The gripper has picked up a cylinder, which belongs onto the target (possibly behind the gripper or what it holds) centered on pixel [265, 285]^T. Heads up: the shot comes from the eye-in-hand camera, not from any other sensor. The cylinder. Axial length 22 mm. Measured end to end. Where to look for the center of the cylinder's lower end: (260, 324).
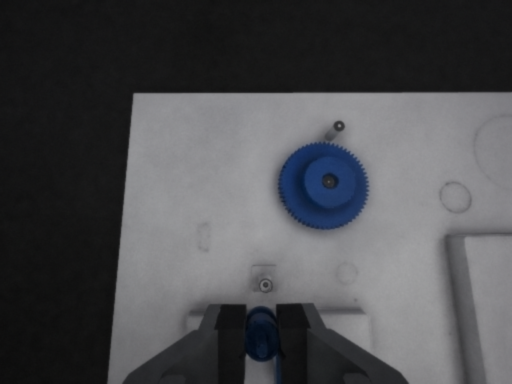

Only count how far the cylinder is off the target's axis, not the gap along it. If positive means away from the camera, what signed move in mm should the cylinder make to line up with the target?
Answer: -4 mm
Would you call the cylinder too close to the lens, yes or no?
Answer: No
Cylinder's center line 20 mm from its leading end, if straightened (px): (262, 354)
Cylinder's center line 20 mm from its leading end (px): (261, 347)
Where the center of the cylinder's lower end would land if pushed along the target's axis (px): (258, 294)
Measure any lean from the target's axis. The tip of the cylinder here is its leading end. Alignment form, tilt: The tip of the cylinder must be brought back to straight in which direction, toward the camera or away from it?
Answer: The tip must be brought back 5.6° toward the camera.
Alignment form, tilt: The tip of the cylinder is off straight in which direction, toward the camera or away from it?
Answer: The tip is off straight by 5.6° away from the camera.
